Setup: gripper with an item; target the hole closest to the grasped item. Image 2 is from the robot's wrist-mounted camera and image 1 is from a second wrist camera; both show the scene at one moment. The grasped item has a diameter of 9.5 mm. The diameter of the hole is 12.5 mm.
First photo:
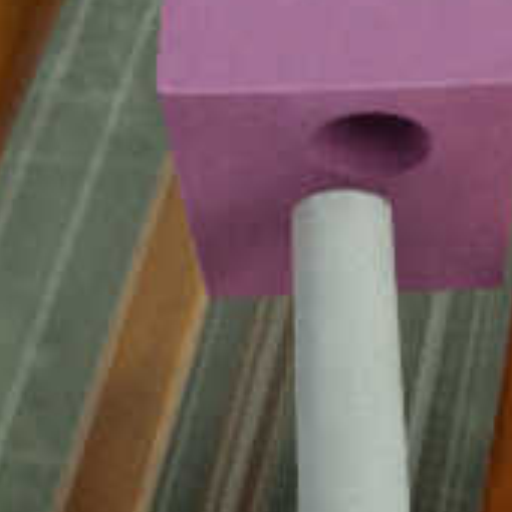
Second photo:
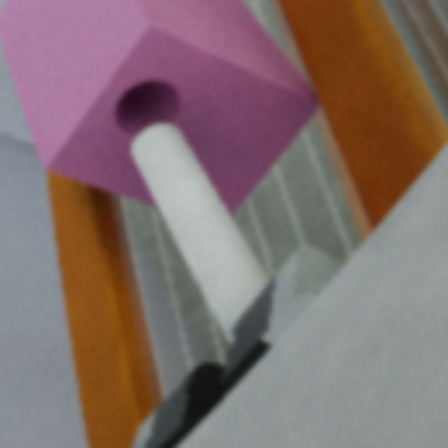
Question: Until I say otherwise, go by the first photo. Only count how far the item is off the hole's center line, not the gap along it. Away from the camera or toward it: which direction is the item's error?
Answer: Away from the camera.
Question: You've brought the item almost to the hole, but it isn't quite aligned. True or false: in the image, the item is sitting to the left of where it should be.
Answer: True
